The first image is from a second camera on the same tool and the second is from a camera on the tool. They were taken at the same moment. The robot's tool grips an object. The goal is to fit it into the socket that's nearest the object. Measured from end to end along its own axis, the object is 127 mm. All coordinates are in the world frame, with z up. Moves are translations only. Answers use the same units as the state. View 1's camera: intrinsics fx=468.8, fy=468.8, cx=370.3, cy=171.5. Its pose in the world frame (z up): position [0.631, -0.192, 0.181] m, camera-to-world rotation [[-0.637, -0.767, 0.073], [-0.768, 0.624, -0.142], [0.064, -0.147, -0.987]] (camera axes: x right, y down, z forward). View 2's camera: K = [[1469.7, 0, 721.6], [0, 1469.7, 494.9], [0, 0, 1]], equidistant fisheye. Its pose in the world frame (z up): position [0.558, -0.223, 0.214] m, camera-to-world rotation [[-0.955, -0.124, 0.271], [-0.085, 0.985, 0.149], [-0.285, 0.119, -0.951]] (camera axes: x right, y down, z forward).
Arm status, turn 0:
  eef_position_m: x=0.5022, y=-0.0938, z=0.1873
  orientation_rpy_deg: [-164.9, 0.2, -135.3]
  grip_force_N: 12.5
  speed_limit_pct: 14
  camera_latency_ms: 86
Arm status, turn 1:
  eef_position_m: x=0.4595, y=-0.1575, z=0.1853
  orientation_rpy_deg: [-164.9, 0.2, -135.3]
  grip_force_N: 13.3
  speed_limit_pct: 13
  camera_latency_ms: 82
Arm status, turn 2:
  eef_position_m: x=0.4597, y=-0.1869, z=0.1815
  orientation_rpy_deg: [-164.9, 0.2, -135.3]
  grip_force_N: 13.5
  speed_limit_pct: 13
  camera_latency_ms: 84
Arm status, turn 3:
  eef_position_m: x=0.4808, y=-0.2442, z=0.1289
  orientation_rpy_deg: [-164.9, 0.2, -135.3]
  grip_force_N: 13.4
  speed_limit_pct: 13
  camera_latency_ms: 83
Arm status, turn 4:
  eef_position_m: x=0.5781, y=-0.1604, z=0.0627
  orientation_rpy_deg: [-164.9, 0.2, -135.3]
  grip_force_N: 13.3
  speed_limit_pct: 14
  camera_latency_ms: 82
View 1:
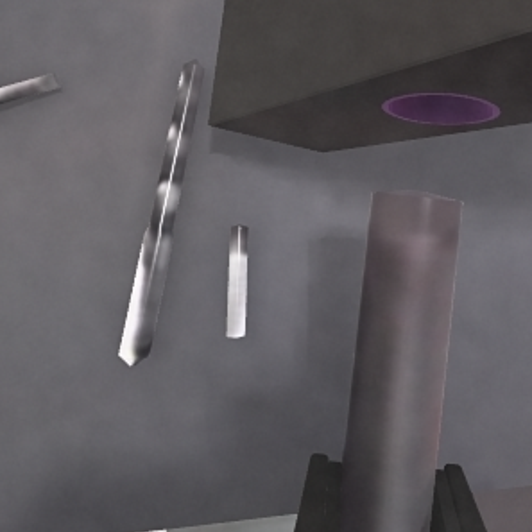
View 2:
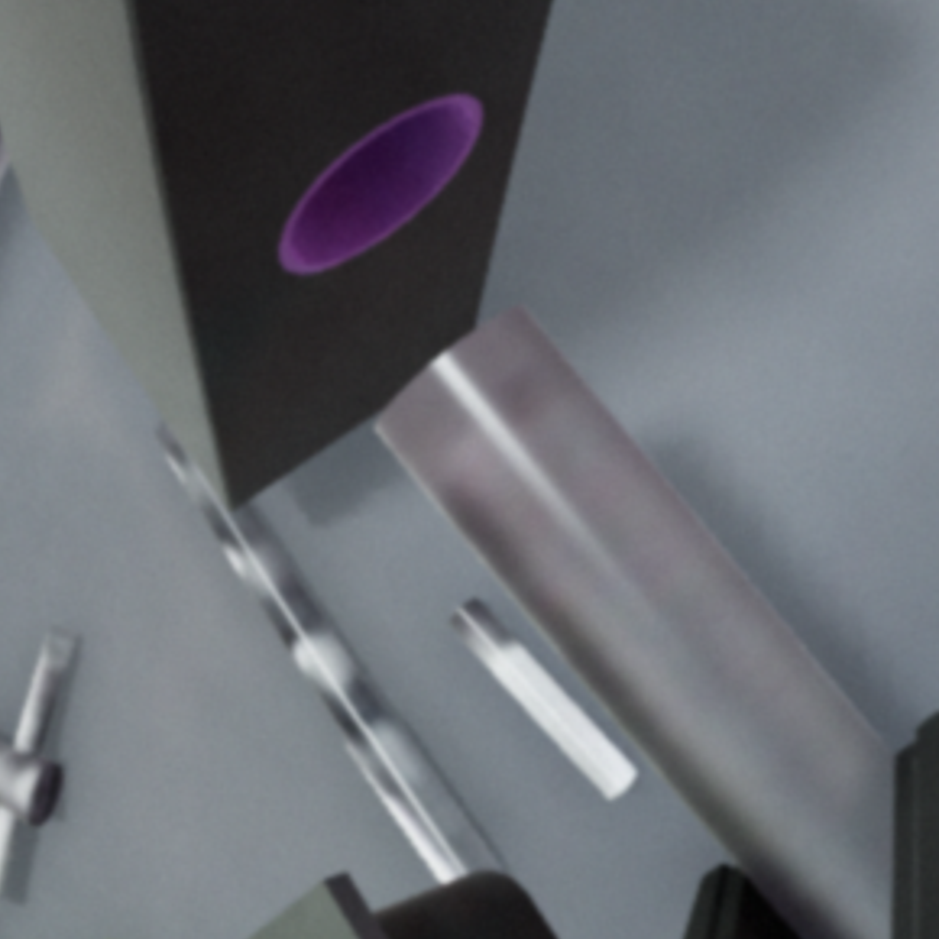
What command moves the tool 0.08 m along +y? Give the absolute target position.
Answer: x=0.5781, y=-0.0804, z=0.0627

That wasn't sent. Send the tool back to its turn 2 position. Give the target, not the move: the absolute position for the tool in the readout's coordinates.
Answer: x=0.4597, y=-0.1869, z=0.1815
